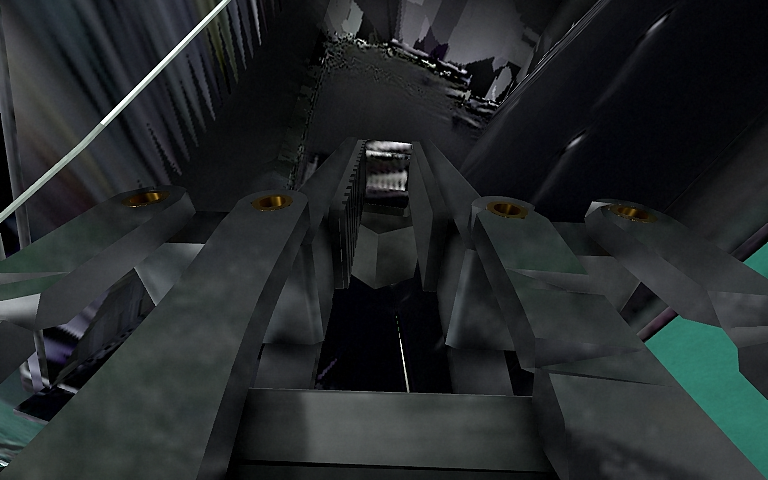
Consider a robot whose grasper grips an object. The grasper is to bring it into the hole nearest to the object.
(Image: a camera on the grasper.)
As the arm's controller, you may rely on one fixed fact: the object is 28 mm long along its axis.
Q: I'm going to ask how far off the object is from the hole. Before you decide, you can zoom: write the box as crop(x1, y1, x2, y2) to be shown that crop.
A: crop(300, 80, 450, 230)
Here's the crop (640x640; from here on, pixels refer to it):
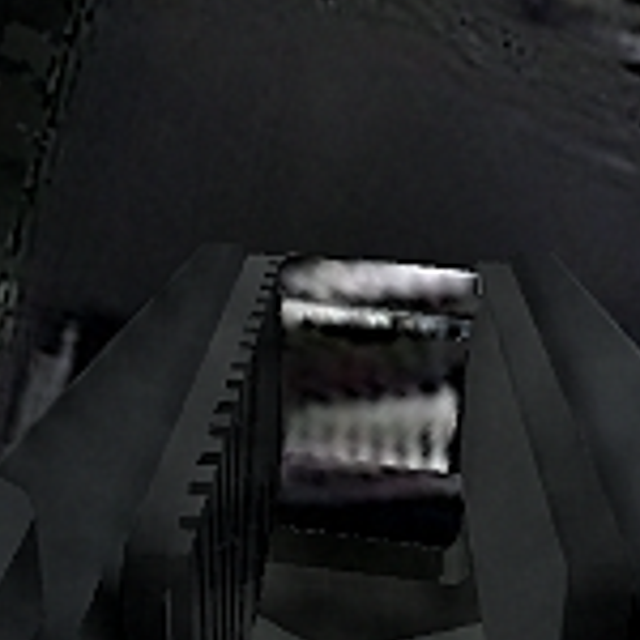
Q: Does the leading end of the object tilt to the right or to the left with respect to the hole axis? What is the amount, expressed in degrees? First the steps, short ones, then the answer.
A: Leading end at (363, 510)
20 mm back along its center line: (381, 341)
If it were straight, that would be at (378, 329)
The difference has a component of 3.7 px to the right
At about 11.04 px/mm, that's 3.7 / 11.04 = 0.3 mm
Its rear end leans asin(0.3 / 20) = 1° that way, so its leading end points to the left
Answer: left, 1 degree
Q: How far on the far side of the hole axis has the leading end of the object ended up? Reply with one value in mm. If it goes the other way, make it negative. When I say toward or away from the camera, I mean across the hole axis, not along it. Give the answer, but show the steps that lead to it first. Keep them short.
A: Leading end at (363, 510), hole at (360, 528)
Gap along the axis ≈ 2.5 mm
Pushed straight in, it lands at (361, 530)
Its miss has a component of 2.0 px nearer to the camera
Scale that way ≈ 5.66 px/mm
Offset = 2.0 / 5.66 = 0.4 mm
Answer: -0.4
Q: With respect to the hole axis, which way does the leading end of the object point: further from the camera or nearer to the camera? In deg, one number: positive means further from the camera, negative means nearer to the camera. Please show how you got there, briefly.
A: Leading end at (363, 510)
20 mm back along its center line: (381, 341)
If it were straight, that would be at (378, 329)
The difference has a component of 10.3 px nearer to the camera
At about 5.19 px/mm, that's 10.3 / 5.19 = 2.0 mm
Its rear end leans asin(2.0 / 20) = 6° that way, so its leading end points further from the camera
Answer: 6
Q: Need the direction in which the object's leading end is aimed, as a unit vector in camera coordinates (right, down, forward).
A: [-0.08, 0.65, 0.75]
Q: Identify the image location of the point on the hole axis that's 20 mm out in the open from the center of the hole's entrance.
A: (374, 352)
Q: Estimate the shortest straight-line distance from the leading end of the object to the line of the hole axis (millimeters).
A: 0.4 mm
